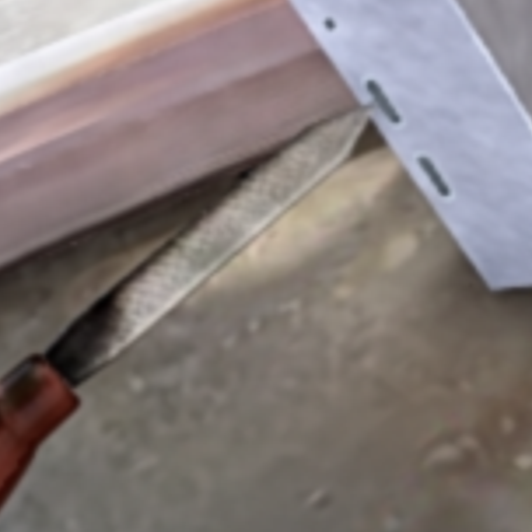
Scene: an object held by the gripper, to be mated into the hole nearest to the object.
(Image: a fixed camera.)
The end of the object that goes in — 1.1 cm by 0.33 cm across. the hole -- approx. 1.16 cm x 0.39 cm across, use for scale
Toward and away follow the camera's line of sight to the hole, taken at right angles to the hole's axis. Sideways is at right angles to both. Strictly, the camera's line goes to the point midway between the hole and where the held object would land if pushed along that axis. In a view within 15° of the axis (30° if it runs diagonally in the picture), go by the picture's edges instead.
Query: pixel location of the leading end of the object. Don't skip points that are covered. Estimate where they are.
[373, 105]
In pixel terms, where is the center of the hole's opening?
[383, 102]
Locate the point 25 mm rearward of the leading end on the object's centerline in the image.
[289, 175]
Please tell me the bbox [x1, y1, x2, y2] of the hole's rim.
[365, 80, 400, 123]
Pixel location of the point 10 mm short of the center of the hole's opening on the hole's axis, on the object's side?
[357, 128]
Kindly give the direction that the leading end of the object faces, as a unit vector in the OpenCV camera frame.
[0.68, -0.61, 0.42]
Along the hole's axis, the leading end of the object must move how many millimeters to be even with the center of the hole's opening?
2 mm
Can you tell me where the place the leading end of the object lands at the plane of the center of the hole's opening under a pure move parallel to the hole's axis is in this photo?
[377, 101]
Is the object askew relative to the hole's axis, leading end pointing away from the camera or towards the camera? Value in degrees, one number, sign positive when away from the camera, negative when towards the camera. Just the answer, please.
-14
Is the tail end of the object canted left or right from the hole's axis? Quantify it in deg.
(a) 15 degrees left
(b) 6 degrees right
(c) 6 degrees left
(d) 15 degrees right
c
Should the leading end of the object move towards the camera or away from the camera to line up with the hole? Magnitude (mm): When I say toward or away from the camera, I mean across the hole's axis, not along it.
1 mm towards
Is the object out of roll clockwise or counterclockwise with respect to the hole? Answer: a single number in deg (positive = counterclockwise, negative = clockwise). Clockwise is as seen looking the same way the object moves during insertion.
12
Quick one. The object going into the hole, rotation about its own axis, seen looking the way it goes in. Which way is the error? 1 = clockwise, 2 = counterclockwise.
2
